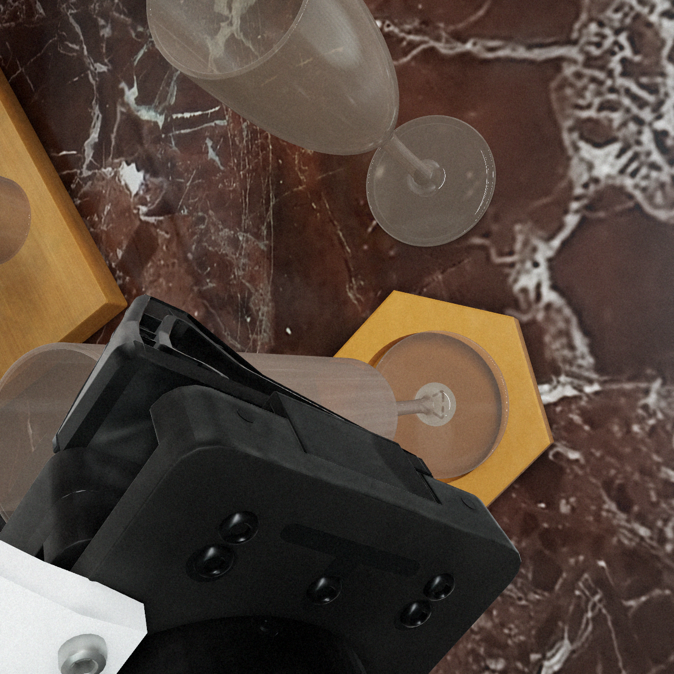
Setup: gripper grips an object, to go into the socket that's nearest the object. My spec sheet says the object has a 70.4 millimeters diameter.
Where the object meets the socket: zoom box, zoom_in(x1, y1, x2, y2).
zoom_in(280, 230, 630, 580)
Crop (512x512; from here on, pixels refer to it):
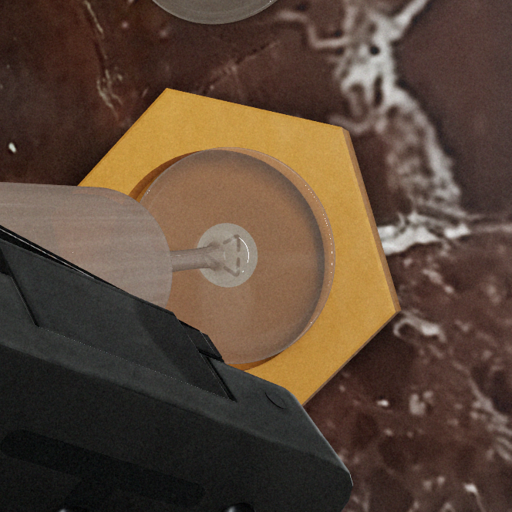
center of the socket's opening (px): [212, 261]
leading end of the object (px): [228, 254]
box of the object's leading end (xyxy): [129, 147, 335, 363]
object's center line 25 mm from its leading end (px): [202, 257]
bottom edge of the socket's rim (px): [213, 374]
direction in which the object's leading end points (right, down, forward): [0.43, 0.04, 0.90]
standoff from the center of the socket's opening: 5.5 mm
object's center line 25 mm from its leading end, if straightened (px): [207, 255]
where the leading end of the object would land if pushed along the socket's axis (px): [232, 254]

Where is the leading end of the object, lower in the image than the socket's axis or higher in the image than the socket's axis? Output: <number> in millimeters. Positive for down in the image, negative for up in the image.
-2.1

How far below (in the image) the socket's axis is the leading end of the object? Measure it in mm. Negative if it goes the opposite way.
-2.1

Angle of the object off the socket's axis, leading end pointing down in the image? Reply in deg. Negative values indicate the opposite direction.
-2
